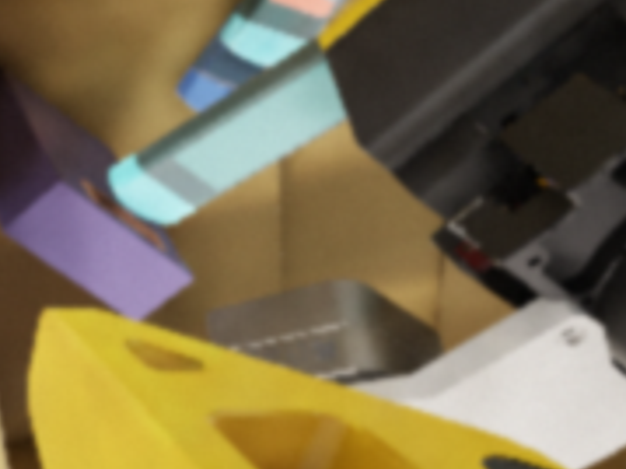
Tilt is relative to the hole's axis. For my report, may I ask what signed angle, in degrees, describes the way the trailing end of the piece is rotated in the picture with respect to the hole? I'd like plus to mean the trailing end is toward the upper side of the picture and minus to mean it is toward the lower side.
-7°
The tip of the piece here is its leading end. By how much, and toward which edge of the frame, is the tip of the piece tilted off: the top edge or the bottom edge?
7° toward the top edge
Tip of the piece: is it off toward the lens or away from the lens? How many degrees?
Away from the lens, 8°
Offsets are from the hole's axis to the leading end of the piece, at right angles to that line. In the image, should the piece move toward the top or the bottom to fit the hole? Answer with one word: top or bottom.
bottom
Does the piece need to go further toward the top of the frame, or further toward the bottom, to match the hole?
Further toward the bottom
